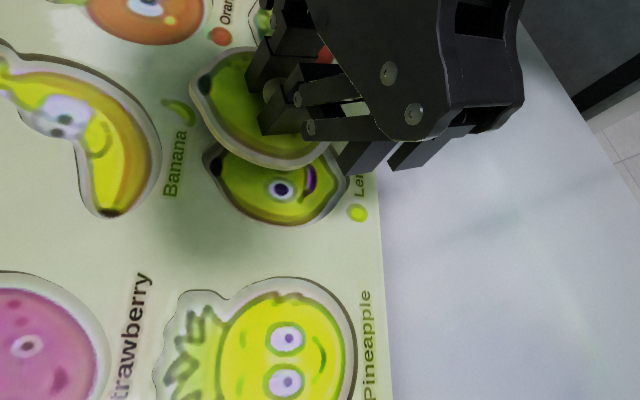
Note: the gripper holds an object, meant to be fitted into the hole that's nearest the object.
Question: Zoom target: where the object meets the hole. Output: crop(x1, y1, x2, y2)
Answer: crop(80, 0, 450, 370)
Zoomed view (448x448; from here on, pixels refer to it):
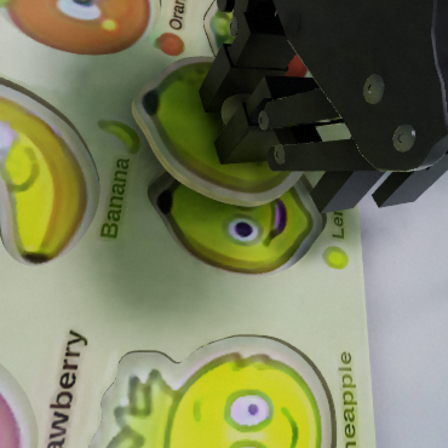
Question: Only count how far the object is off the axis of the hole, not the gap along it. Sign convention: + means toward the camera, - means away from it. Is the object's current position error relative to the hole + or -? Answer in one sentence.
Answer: The error is -.
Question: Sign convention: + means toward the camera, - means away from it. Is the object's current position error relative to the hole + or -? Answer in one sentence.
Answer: The error is -.
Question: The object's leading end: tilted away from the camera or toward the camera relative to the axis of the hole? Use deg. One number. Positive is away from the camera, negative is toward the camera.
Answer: 1
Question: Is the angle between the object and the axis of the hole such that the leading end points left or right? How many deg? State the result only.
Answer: left, 8 degrees
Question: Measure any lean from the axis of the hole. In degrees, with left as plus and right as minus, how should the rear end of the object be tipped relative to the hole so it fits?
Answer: +8°
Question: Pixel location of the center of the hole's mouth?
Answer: [243, 201]
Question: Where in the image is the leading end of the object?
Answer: [229, 132]
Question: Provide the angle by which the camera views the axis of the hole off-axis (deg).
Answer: 31 degrees
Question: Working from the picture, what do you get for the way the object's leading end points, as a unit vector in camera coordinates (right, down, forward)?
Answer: [-0.47, 0.30, 0.83]
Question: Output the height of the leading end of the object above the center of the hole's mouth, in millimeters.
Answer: 11 mm
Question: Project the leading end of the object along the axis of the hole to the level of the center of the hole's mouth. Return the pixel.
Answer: [221, 152]
